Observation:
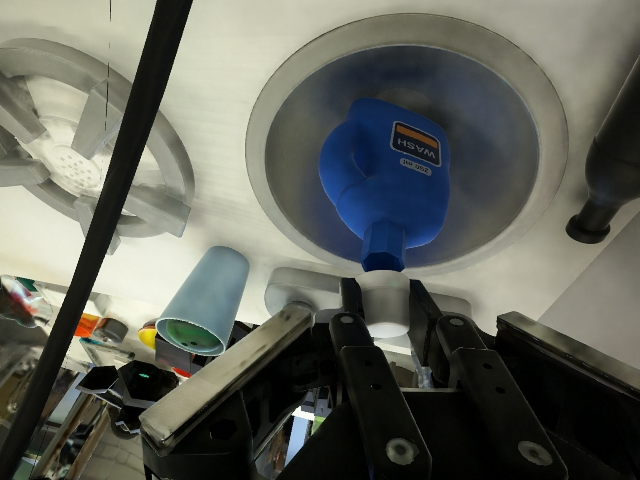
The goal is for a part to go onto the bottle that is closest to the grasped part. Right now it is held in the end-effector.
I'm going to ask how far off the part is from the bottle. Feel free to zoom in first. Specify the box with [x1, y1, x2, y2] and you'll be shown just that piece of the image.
[320, 220, 450, 350]
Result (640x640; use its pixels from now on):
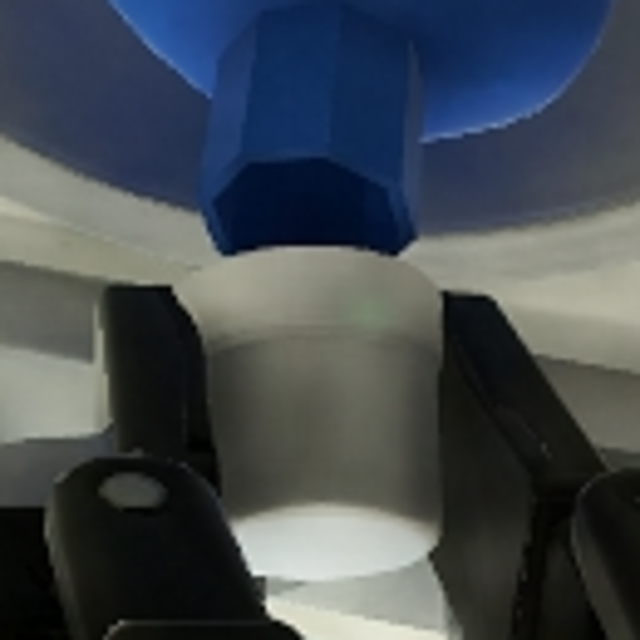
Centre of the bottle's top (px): (304, 219)

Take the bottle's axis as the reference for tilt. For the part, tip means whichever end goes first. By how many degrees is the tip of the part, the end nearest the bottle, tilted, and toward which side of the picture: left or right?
9° to the left

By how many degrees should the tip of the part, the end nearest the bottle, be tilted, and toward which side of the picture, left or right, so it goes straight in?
9° to the right

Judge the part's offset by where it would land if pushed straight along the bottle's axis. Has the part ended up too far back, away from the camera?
Yes
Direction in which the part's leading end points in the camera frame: [0.03, -0.86, 0.51]
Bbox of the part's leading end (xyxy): [164, 243, 441, 357]

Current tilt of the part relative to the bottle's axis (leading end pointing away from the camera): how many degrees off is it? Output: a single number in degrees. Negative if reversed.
-13

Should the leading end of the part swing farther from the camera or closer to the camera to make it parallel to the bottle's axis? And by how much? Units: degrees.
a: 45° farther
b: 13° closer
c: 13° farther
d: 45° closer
c
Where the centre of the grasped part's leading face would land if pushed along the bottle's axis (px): (304, 271)
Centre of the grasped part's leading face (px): (301, 304)
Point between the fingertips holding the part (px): (291, 378)
